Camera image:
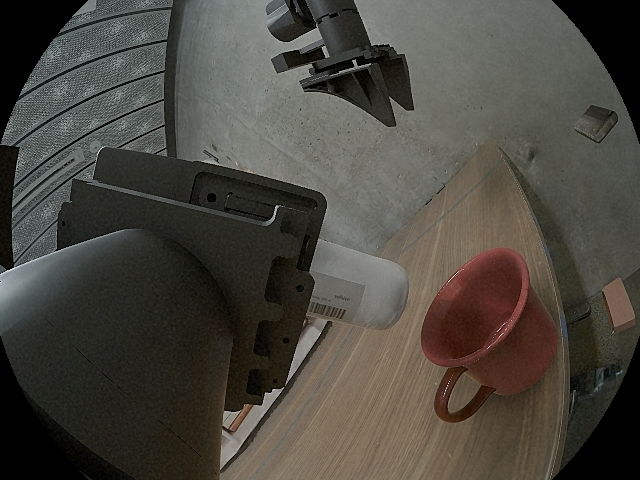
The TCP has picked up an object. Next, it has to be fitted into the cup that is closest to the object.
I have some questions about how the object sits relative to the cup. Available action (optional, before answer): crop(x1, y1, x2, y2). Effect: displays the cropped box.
crop(250, 90, 640, 480)
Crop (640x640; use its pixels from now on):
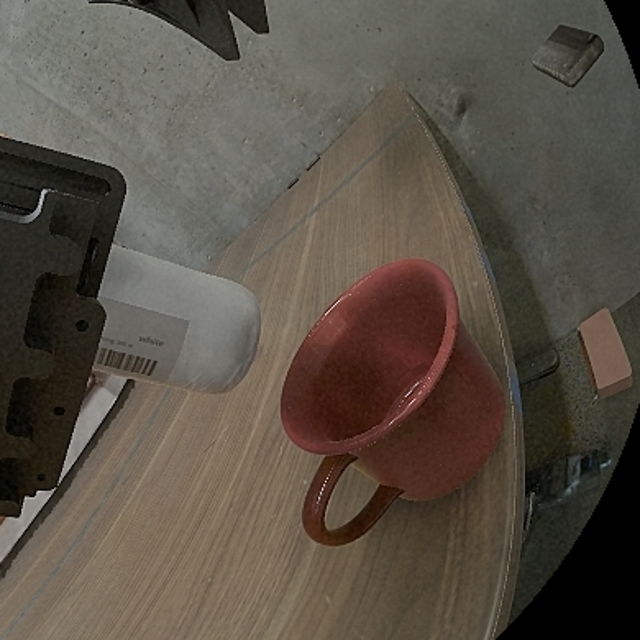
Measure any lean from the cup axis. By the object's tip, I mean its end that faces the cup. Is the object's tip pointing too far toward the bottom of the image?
No
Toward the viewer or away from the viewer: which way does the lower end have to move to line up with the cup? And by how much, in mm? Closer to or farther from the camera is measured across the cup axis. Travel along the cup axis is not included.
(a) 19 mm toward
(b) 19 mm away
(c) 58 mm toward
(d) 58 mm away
a
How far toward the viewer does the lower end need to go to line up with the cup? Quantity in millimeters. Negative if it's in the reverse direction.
+19
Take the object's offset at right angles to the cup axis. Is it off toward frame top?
No
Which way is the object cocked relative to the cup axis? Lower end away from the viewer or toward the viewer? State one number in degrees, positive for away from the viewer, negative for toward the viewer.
+5
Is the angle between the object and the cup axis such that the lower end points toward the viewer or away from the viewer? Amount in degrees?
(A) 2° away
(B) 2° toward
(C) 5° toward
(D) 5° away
D
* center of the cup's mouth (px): [358, 346]
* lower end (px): [241, 343]
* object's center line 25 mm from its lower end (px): [187, 330]
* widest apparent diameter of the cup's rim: 211 px
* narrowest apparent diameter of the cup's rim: 117 px
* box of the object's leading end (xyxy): [221, 297, 264, 390]
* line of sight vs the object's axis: 68°
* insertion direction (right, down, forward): [0.78, 0.62, -0.05]
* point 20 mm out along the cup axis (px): [329, 319]
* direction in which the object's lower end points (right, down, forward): [0.96, 0.28, 0.00]
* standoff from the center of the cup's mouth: 36 mm
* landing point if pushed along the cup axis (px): [295, 387]
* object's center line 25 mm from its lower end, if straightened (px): [197, 309]
